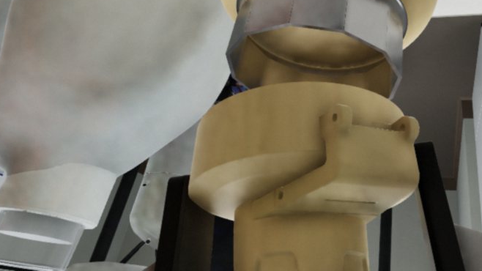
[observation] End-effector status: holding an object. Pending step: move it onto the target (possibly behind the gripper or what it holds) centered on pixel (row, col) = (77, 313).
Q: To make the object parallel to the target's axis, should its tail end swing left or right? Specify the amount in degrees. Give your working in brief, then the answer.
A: Leading end at x=304, y=136
30 mm back along its center line: x=305, y=230
If it were straight, that would be at x=289, y=231
The difference has a component of 16.0 px right
At about 3.38 px/mm, that's 16.0 / 3.38 = 4.7 mm
Its tail end leans asin(4.7 / 30) = 9° that way, so its leading end points left
Final answer: left, 9°
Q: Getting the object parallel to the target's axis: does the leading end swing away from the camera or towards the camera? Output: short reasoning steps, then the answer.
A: If it were straight, the object would be seen about 69° from end-on
It's seen about 65° from end-on
Its tail end leans 69 - 65 = 4° towards the camera, so its leading end points away from the camera
Final answer: towards
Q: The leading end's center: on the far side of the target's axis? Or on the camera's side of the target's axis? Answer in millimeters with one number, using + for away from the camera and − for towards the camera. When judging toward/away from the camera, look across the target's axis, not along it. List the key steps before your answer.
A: Leading end at x=304, y=136, target at x=313, y=77
Gap along the axis ≈ 21.6 mm
Pushed straight on, it lands at x=312, y=81
Its miss has a component of 3.8 px away from the camera
Scale that way ≈ 1.34 px/mm
Offset = 3.8 / 1.34 = 2.8 mm
Final answer: 2.8
